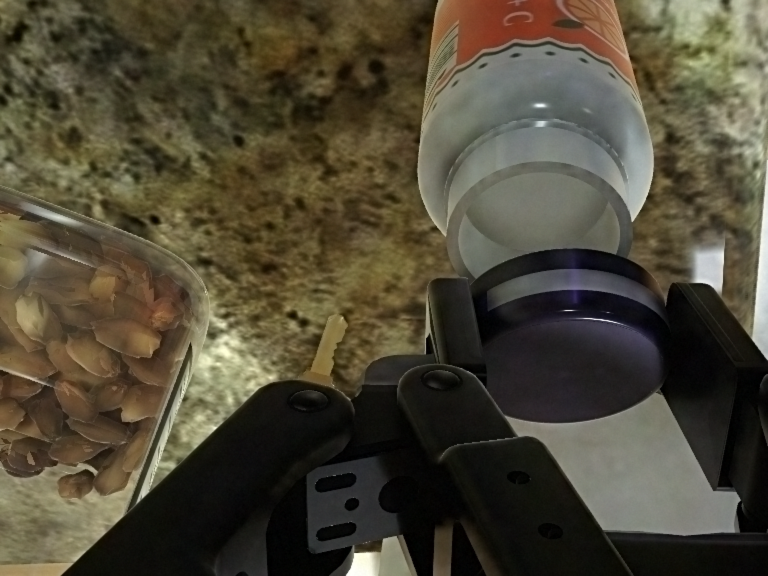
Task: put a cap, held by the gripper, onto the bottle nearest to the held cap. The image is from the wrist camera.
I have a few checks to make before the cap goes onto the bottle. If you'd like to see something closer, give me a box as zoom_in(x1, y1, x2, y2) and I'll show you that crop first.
zoom_in(360, 10, 750, 400)
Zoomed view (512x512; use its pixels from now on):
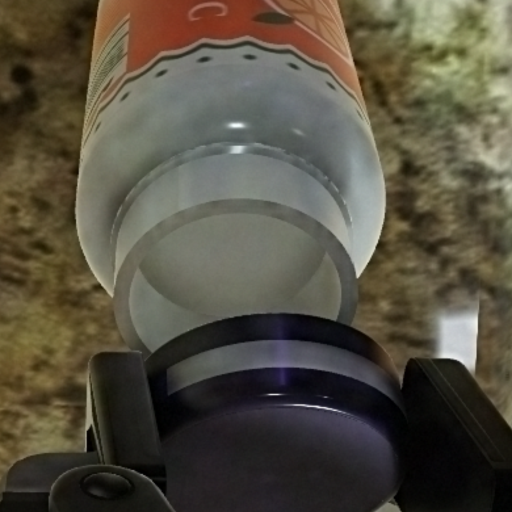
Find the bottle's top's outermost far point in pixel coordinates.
(241,394)
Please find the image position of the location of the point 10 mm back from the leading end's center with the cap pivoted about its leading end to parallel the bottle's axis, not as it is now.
(264,441)
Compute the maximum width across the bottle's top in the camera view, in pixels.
246
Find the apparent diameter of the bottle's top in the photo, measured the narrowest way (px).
193
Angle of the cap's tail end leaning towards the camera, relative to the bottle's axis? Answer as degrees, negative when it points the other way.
-13
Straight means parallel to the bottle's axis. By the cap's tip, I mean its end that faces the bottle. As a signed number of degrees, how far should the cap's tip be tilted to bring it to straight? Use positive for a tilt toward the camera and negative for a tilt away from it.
-13°
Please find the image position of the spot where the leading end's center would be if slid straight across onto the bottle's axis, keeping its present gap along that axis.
(236,333)
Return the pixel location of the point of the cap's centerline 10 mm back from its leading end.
(266,452)
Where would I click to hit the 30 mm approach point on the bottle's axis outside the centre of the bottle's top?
(243,440)
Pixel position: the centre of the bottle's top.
(233,302)
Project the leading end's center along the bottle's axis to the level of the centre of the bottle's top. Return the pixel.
(257,363)
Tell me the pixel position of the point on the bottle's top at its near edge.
(225,198)
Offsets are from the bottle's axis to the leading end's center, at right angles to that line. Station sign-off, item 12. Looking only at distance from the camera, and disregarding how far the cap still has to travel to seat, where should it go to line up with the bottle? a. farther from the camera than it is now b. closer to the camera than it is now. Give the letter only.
b
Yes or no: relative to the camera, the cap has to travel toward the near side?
Yes
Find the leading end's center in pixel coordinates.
(260,396)
